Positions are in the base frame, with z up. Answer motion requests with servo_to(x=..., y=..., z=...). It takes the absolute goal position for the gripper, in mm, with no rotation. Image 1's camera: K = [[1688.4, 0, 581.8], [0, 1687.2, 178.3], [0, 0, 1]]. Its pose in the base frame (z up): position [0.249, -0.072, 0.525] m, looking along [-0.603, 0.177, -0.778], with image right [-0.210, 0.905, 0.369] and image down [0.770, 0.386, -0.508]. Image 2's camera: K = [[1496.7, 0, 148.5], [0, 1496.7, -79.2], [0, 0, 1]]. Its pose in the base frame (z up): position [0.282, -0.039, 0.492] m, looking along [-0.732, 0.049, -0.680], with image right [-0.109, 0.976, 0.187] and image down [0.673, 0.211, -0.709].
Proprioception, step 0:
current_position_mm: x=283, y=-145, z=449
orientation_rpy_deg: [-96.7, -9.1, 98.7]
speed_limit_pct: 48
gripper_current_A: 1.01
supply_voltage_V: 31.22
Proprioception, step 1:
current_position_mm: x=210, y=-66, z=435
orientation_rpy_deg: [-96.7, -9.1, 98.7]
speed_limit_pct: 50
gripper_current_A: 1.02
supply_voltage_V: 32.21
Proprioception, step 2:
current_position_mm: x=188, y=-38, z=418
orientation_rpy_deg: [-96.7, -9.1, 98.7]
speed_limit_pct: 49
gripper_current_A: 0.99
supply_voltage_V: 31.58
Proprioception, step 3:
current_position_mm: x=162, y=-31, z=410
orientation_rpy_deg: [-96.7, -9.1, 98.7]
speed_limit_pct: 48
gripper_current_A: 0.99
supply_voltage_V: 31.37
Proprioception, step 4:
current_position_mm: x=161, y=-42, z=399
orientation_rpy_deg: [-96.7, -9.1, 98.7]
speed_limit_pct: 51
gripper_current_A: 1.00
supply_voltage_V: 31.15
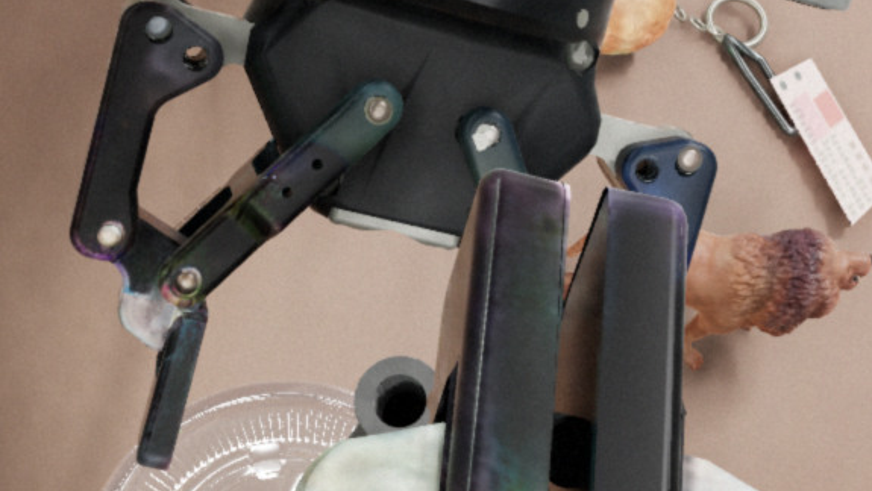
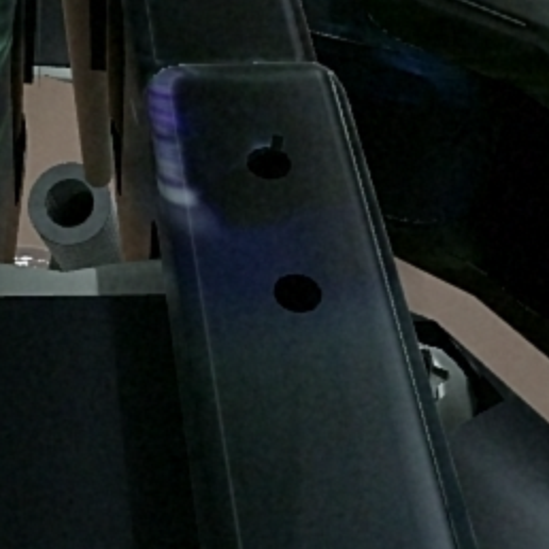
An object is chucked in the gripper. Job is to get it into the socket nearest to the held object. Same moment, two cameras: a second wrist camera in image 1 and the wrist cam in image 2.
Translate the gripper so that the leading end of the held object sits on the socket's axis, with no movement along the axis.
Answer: servo_to(x=160, y=-52, z=397)
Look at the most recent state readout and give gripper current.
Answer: 1.00 A
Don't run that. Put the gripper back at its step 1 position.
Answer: servo_to(x=210, y=-66, z=435)
